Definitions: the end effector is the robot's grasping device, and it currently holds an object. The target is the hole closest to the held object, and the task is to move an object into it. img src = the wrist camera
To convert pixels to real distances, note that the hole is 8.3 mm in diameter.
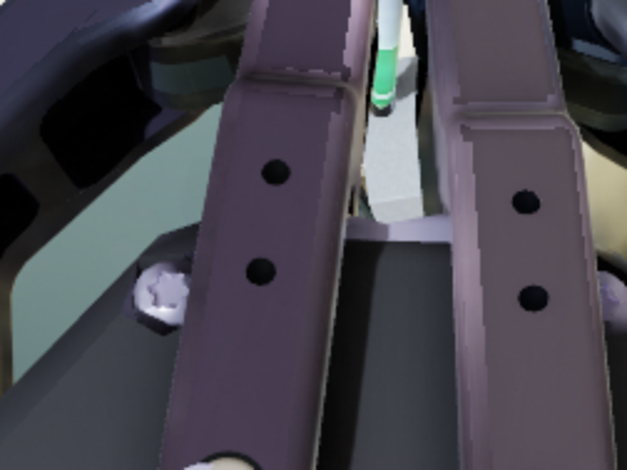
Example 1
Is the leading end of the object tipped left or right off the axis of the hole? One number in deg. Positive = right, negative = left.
-6
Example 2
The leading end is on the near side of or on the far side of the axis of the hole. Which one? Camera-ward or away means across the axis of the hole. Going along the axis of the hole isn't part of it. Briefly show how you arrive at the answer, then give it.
Leading end at x=380, y=106, hole at x=381, y=104
Gap along the axis ≈ 3.0 mm
Pushed straight in, it lands at x=382, y=110
Its miss has a component of 5.8 px to the near side
Scale that way ≈ 3.15 px/mm
Offset = 5.8 / 3.15 = 1.8 mm
Answer: Near side
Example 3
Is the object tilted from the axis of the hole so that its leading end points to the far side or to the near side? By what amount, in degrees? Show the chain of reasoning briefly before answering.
If it were straight, the object would be seen about 24° from end-on
It's seen about 17° from end-on
Its rear end leans 24 - 17 = 7° to the near side, so its leading end points to the far side
Answer: Far side, 7°
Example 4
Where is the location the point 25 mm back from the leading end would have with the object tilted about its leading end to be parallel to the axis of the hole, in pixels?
x=370, y=70
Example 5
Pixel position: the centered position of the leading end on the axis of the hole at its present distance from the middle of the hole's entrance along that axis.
x=380, y=100
